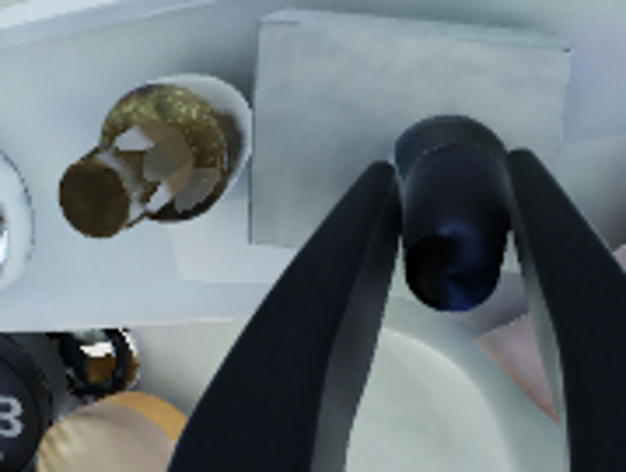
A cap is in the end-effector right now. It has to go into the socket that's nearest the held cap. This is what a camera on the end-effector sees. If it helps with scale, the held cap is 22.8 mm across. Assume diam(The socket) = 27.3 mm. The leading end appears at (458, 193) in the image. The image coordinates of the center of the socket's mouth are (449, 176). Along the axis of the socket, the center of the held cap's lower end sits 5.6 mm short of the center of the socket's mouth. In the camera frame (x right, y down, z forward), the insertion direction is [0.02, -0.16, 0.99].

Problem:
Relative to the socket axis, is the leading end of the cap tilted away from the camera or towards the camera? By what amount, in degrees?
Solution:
towards, 7 degrees
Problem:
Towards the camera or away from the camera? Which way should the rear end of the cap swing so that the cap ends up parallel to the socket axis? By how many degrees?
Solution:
towards, 7 degrees
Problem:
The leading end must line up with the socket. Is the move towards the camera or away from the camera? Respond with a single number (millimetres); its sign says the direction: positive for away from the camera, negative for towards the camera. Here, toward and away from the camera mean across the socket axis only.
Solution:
-2
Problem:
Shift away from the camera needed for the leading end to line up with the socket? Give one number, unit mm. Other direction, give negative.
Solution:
-2
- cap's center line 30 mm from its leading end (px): (452, 259)
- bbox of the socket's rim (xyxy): [385, 114, 512, 236]
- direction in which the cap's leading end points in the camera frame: [0.04, -0.27, 0.96]
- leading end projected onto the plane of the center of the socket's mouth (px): (458, 186)
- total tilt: 7 degrees
